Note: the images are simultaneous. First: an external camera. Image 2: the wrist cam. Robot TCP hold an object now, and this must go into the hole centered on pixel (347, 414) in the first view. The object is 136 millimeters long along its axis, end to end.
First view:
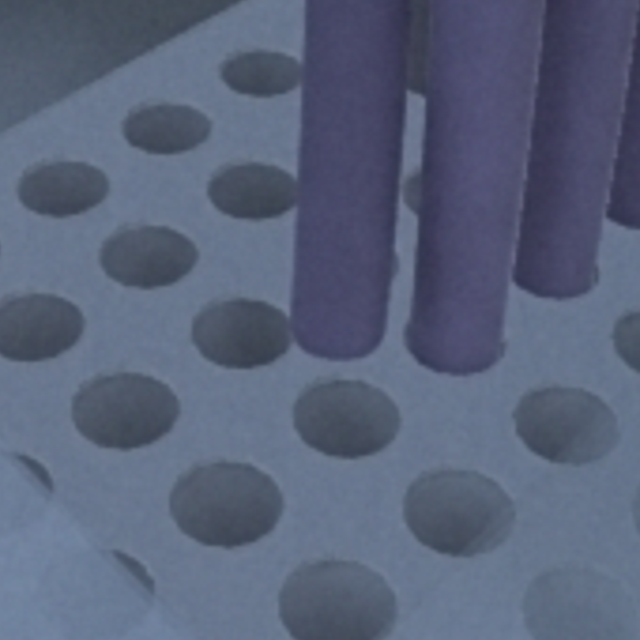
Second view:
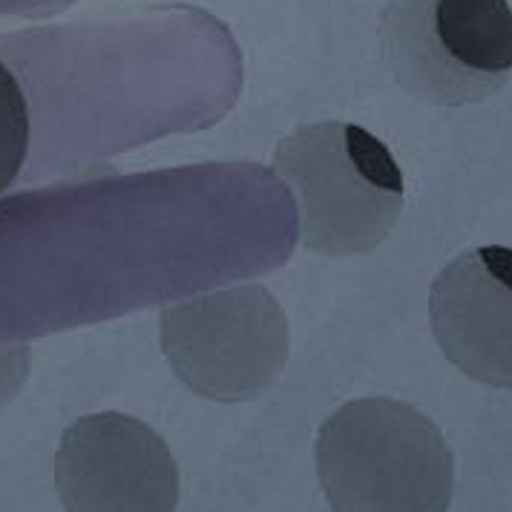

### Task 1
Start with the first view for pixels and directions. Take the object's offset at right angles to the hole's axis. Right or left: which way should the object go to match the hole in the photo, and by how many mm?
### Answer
Right, 1.2 mm

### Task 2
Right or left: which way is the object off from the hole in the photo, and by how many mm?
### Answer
Left, 1.2 mm

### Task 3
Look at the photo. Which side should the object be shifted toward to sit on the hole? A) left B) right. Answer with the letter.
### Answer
B

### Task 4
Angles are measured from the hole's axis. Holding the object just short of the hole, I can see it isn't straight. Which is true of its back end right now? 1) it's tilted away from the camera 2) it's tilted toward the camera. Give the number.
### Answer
1

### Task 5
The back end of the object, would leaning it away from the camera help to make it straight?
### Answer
No

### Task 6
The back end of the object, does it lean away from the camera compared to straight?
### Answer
Yes

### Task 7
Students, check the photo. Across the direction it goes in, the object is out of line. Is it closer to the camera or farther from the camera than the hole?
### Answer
Farther

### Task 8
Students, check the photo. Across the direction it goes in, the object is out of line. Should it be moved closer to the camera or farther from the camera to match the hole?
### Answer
Closer

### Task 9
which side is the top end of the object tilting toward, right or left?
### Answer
right

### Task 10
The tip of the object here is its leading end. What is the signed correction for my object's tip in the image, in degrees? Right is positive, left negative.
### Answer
2°
